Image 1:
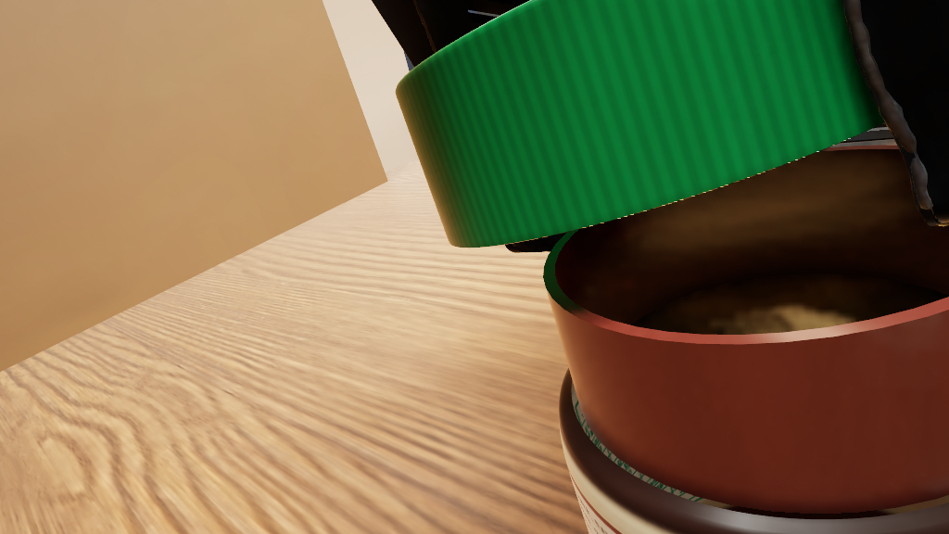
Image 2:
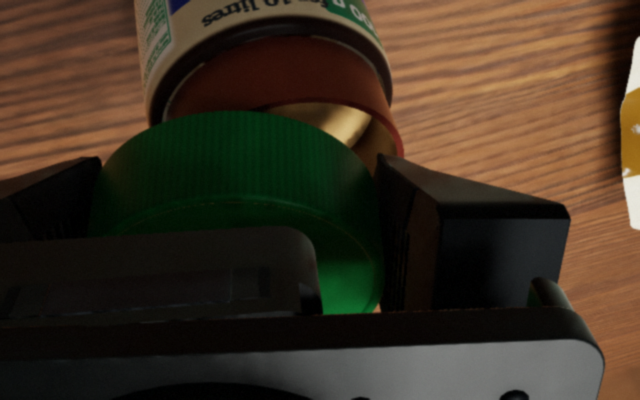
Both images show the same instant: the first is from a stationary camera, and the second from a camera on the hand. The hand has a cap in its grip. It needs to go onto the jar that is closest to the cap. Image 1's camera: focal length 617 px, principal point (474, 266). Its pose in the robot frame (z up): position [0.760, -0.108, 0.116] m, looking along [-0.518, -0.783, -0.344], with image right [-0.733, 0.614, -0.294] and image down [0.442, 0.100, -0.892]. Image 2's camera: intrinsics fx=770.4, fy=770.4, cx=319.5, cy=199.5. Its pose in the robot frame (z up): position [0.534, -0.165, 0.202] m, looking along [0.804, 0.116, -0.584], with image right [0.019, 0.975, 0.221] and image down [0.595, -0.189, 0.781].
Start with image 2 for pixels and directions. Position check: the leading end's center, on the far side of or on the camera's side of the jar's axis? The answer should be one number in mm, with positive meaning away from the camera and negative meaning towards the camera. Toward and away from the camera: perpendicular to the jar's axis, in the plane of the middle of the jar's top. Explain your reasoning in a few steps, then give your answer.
Image 2: leading end at (237, 212), jar at (291, 181)
Image 1: leading end at (663, 161), jar at (762, 221)
Let g be the gap along the axis, d the offset away from image 2's camera, and s the offset to the right in image 2
s ≈ -14.7 mm
In image 2 it looks 4.0 mm out along the axis: 0.79 g + 0.61 d + 0.03 s = 4.0
In image 1 it looks 11.0 mm out along the axis: 0.93 g - 0.34 d - 0.17 s = 11.0
Solving: g = 8.0 mm, d = -3.1 mm
=> -3.1
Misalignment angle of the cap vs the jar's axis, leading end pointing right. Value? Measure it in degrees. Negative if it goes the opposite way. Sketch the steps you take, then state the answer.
Leading end at (237, 212)
10 mm back along its center line: (237, 245)
If it were straight, that would be at (244, 246)
The difference has a component of 6.9 px left
At about 4.29 px/mm, that's 6.9 / 4.29 = 1.6 mm
Its back end leans asin(1.6 / 10) = 9° that way, so its leading end points right
=> 9
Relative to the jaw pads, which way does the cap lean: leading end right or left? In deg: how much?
0°
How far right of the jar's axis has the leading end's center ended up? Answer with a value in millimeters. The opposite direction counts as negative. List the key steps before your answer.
Leading end at (237, 212), jar at (291, 181)
Gap along the axis ≈ 8.1 mm
Pushed straight on, it lands at (232, 186)
Its miss has a component of 58.9 px left
Scale that way ≈ 4.0 px/mm
Offset = 58.9 / 4.0 = 14.7 mm
=> -14.7
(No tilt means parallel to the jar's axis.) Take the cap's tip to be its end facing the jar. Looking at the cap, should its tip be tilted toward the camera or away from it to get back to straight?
toward
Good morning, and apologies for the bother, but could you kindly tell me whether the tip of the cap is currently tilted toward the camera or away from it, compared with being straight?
Away
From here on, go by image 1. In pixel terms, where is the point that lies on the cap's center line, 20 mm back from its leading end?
(622, 27)
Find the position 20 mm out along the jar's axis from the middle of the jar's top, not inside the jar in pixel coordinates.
(739, 69)
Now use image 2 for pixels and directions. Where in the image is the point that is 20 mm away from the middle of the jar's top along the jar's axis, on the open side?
(308, 245)
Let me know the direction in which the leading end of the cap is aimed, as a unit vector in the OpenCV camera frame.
[-0.06, -0.77, 0.64]
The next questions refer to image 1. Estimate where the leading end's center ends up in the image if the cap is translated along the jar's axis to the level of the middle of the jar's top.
(673, 211)
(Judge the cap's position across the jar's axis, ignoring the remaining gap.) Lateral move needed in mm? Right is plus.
11.2 mm
